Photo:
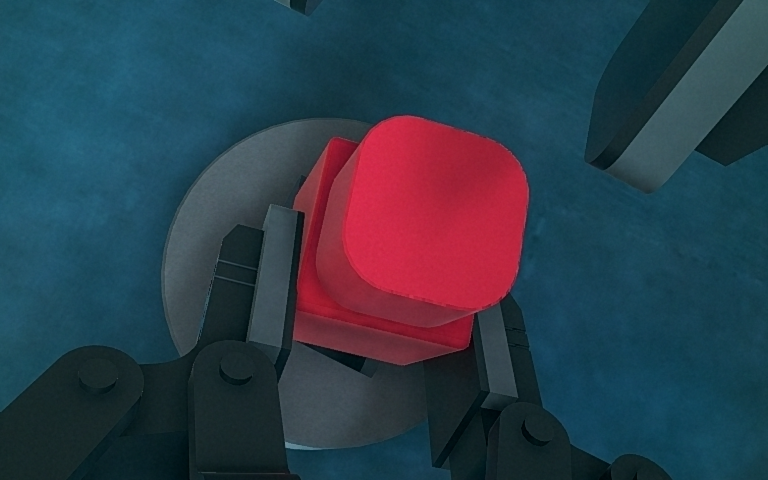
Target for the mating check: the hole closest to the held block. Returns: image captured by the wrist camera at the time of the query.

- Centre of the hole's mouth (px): x=335, y=274
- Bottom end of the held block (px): x=350, y=279
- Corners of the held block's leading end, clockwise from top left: x=296, y=192, x=431, y=229, x=406, y=366, x=263, y=333
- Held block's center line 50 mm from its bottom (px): x=423, y=223
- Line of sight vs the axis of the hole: 14.0 degrees
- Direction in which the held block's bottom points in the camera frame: [-0.27, 0.22, 0.94]
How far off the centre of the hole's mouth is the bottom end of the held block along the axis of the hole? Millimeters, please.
Can't tell exactly from nearly end-on: probably 0 to 16 mm. A look from the side would settle it.
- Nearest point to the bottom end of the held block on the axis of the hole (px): x=339, y=268
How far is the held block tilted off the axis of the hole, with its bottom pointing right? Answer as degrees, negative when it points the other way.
-5.3
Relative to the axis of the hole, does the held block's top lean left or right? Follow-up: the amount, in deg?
Right, 5.3 degrees
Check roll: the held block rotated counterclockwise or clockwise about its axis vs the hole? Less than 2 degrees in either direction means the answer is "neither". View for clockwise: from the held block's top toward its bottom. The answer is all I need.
Counterclockwise
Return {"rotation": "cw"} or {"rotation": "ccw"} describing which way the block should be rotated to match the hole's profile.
{"rotation": "cw"}
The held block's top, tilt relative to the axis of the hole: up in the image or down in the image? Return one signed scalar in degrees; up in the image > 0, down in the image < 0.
-1.4
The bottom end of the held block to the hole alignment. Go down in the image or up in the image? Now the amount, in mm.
Up, 2 mm
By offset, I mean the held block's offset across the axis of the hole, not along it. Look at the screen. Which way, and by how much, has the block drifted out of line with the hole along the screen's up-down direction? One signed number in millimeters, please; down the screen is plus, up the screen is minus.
+2 mm
